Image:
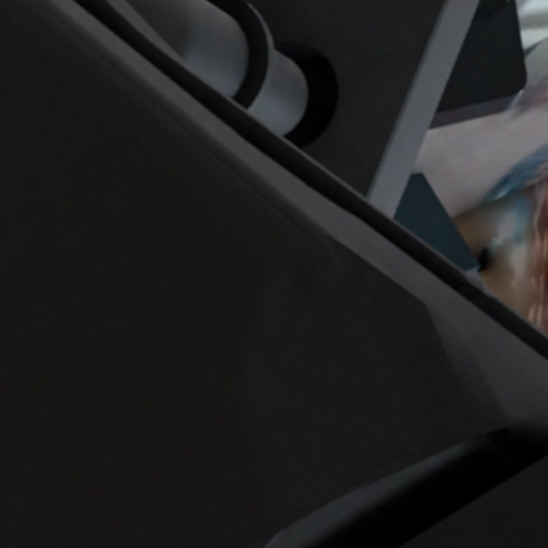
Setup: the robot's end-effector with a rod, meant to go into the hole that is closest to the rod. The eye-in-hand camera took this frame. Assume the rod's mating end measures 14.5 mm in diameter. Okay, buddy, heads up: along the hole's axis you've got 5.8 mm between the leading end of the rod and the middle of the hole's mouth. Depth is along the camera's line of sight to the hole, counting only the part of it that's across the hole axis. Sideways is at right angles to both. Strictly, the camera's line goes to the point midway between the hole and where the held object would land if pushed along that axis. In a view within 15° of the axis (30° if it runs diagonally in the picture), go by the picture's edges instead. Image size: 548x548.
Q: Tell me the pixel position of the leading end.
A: (265, 96)
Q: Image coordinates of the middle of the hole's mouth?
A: (285, 96)
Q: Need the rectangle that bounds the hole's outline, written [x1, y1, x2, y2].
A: [235, 42, 338, 151]
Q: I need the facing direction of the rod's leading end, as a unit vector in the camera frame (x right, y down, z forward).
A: [0.29, 0.16, 0.94]
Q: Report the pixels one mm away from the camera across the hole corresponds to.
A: 5.2
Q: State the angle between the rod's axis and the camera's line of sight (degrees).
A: 22 deg
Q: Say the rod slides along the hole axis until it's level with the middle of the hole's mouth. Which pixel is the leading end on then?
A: (280, 104)
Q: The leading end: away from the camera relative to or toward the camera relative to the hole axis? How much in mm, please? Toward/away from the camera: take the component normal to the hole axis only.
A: away, 0.2 mm
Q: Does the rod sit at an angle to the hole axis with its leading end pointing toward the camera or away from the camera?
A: away
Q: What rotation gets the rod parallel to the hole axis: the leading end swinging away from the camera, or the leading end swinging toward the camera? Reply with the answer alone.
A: toward
